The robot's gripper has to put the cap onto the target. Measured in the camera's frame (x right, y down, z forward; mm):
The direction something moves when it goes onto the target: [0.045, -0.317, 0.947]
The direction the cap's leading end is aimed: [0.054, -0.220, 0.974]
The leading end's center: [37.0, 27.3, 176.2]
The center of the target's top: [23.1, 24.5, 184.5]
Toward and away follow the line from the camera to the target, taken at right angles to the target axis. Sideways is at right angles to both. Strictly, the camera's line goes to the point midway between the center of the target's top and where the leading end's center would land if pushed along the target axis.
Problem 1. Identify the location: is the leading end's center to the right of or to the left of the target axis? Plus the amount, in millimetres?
right, 13.8 mm

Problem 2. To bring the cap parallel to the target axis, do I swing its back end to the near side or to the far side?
far side

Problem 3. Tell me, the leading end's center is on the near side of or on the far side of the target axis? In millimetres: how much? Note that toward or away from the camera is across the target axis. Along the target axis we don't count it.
far side, 3.9 mm
